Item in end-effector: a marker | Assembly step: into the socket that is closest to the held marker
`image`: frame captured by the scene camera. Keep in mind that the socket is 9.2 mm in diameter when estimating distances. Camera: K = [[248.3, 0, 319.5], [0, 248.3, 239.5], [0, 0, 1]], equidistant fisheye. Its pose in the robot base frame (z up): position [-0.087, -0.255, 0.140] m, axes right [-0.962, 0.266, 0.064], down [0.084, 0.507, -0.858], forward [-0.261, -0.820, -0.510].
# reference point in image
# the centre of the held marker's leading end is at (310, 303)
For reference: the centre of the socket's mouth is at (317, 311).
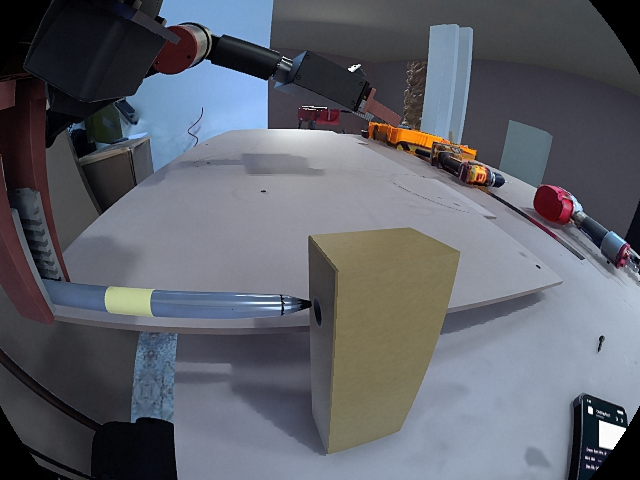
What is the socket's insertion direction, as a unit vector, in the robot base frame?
[-1.00, 0.00, 0.00]
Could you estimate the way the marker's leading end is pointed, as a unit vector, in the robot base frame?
[-0.99, 0.01, -0.12]
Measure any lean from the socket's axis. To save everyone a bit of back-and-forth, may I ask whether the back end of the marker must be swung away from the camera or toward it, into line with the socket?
Away
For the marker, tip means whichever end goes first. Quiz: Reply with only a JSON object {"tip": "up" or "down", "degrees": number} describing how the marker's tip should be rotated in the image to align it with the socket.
{"tip": "up", "degrees": 5}
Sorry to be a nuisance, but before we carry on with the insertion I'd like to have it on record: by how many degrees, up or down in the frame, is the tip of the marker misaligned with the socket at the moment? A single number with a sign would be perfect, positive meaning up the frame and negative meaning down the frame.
-5°
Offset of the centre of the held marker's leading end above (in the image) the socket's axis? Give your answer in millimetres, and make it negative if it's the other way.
+2.9
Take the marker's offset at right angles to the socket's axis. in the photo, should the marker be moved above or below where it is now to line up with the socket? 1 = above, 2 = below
2
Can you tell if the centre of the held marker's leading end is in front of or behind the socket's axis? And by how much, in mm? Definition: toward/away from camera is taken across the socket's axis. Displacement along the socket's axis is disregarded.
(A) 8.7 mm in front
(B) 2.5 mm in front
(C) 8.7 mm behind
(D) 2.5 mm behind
D
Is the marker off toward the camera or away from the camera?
away from the camera
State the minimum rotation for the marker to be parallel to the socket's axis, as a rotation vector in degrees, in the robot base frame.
[0, 7, 1]
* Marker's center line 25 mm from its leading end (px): (234, 305)
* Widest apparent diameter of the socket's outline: 29 px
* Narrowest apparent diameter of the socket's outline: 6 px
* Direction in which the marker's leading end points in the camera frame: [0.95, 0.03, 0.31]
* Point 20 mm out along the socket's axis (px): (255, 320)
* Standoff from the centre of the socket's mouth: 1.3 mm
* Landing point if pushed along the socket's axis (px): (314, 303)
